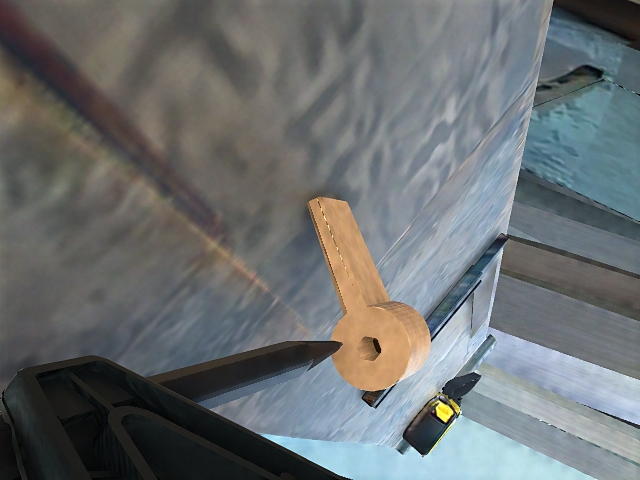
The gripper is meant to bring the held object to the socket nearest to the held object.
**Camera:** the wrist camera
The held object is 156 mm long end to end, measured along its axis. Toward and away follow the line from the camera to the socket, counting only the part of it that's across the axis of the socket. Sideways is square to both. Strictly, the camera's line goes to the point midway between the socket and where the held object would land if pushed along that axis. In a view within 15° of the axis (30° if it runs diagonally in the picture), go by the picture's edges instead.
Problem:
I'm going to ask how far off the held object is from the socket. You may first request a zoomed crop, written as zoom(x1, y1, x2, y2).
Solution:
zoom(270, 260, 420, 410)
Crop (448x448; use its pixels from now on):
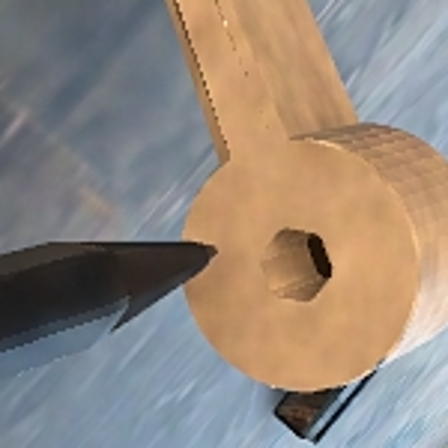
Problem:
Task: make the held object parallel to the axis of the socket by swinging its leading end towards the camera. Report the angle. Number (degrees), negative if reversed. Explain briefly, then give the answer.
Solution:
If it were straight, the held object would be seen about 22° from end-on
It's seen about 26° from end-on
Its rear end leans 26 - 22 = 4° further from the camera, so its leading end points nearer to the camera
Answer: -4
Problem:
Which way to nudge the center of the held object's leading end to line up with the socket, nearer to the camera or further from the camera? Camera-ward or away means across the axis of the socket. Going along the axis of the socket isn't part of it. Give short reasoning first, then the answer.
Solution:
Leading end at [211, 251], socket at [295, 265]
Gap along the axis ≈ 11.4 mm
Pushed straight in, it lands at [263, 234]
Its miss has a component of 20.8 px further from the camera
Scale that way ≈ 11.75 px/mm
Offset = 20.8 / 11.75 = 1.8 mm
Answer: Nearer
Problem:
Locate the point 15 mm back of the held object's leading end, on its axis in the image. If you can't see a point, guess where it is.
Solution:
[120, 279]
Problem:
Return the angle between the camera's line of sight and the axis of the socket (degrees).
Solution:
20
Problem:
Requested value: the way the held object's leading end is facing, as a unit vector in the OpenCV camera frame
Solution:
[0.45, 0.00, 0.90]
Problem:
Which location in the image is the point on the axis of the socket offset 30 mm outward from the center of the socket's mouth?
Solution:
[149, 319]
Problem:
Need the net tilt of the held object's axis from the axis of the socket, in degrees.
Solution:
4
